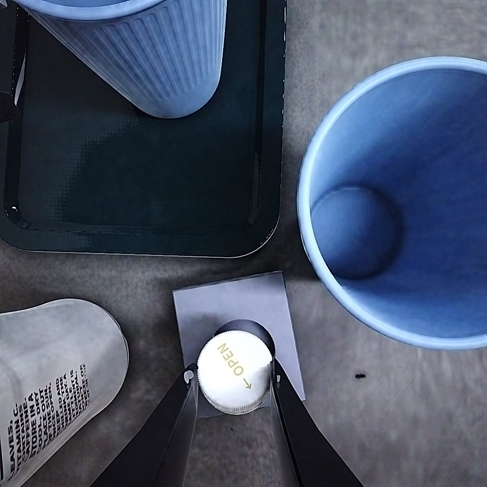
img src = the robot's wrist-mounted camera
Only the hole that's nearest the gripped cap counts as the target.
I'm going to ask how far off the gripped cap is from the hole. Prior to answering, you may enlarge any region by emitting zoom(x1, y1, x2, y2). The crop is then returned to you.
zoom(150, 270, 310, 430)
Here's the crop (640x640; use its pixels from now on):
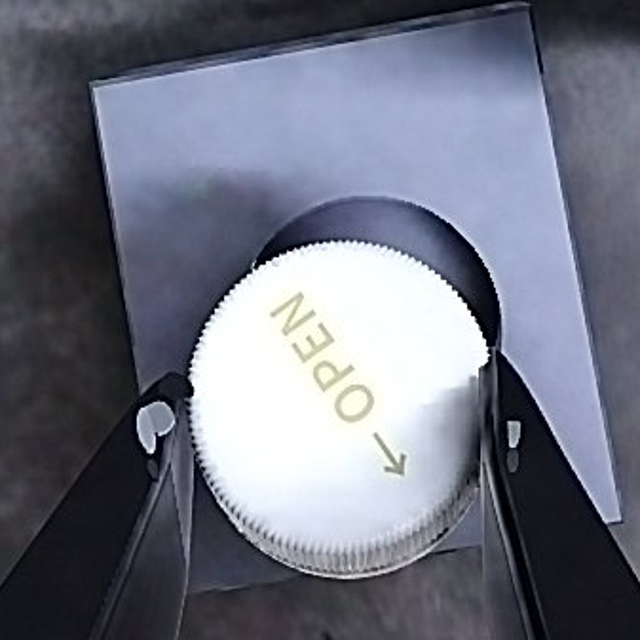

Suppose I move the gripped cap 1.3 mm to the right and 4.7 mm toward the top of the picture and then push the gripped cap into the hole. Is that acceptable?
No. Tilt the gripped cap's back end 28° toward the bottom of the picture, pivoting on its leading end. Then make that move, and push it straight in.

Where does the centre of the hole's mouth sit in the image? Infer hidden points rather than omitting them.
x=368, y=330

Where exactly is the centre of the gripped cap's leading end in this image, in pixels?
x=348, y=423

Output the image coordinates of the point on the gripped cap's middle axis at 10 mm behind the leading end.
x=342, y=400

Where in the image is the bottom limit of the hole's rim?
x=368, y=466

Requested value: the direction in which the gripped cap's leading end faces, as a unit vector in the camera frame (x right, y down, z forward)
[0.05, 0.51, 0.86]

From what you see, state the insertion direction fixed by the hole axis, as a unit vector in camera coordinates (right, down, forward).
[0.03, 0.05, 1.00]

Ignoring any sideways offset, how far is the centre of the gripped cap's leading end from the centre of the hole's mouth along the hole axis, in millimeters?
Unclear when looking along the axis: about 14 to 34 mm. A side view would help.

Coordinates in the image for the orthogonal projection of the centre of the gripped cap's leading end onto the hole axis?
x=361, y=377

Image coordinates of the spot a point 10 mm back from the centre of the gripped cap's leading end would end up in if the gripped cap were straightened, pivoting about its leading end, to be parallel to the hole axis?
x=343, y=452

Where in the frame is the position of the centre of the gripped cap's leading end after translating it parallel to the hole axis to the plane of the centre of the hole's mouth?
x=358, y=370
